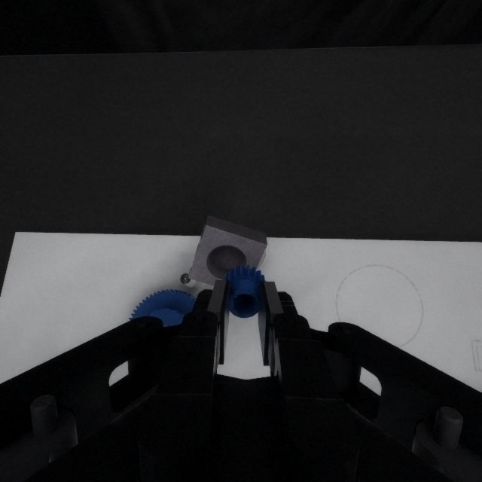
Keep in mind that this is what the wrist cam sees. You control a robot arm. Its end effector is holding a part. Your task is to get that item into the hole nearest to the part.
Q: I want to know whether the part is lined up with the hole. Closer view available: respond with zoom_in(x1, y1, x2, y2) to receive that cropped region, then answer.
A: zoom_in(180, 210, 310, 340)
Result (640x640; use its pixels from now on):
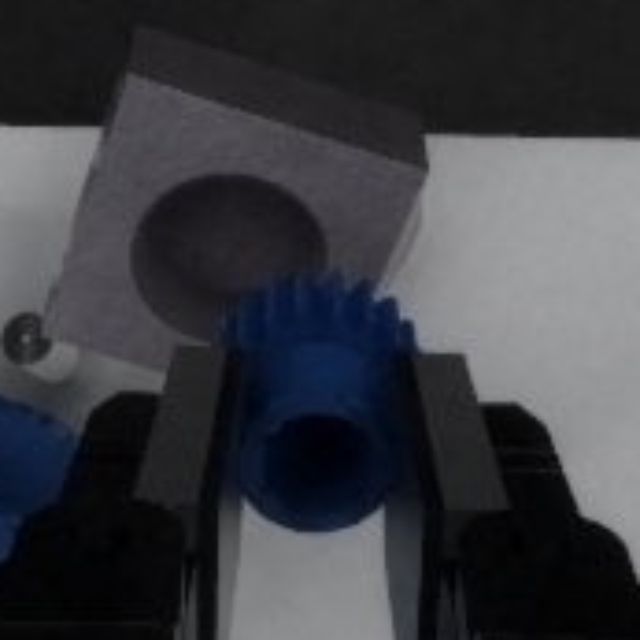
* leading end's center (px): (316, 363)
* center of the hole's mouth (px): (229, 261)
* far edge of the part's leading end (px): (312, 455)
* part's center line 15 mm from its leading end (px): (317, 436)
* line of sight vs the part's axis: 28 degrees
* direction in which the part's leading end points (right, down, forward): [0.01, -0.35, 0.94]
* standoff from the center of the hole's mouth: 2.17 cm
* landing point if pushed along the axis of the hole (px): (315, 259)
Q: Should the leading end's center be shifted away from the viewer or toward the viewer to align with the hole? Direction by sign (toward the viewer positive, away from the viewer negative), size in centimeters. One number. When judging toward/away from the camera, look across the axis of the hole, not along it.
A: -0.06
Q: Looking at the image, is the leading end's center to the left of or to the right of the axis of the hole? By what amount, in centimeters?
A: 1.01 cm right
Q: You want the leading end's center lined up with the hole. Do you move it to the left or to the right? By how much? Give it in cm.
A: 1.01 cm left
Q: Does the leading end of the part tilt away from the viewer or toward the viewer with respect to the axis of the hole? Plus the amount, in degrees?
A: 6 degrees away
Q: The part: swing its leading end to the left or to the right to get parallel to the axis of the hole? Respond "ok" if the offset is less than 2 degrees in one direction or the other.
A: ok
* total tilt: 6 degrees
